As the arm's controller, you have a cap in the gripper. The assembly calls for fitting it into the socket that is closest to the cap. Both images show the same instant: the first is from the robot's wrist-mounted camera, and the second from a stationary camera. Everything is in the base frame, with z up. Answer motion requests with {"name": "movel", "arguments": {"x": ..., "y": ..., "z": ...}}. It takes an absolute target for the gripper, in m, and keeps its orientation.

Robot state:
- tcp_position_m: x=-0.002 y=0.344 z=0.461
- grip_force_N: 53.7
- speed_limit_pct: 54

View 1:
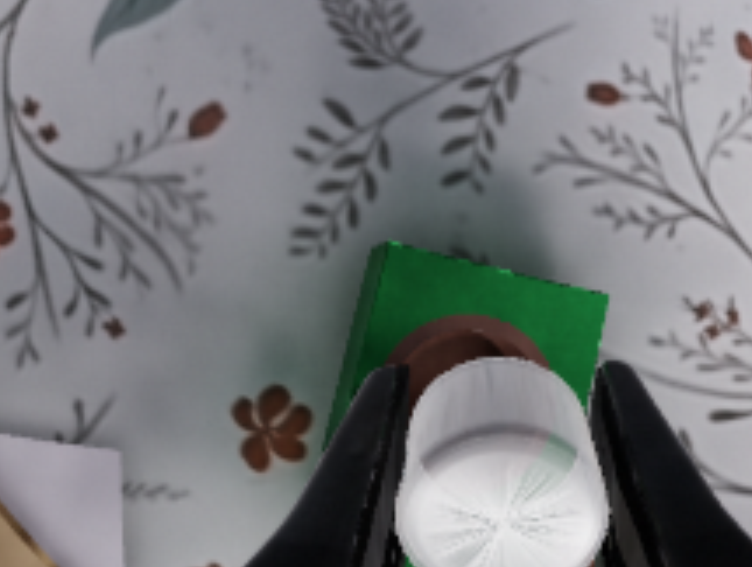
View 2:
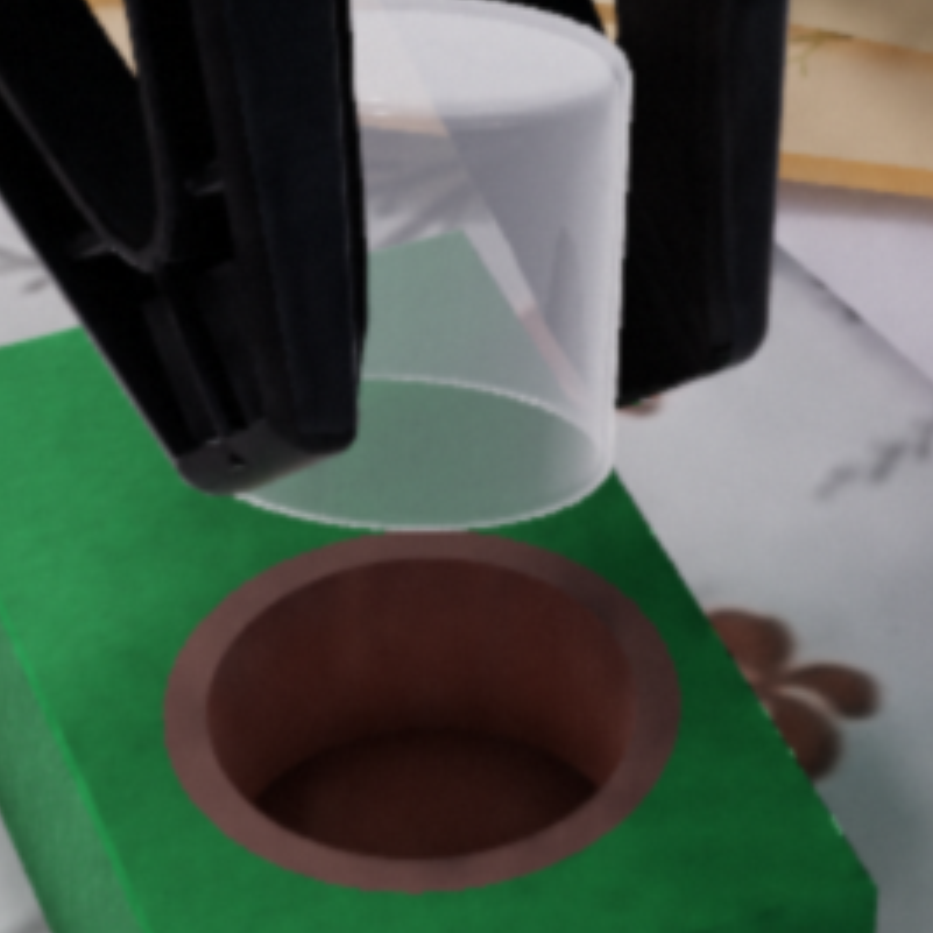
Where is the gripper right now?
x=-0.002 y=0.344 z=0.461

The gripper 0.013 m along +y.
{"name": "movel", "arguments": {"x": -0.002, "y": 0.357, "z": 0.461}}

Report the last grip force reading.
53.7 N
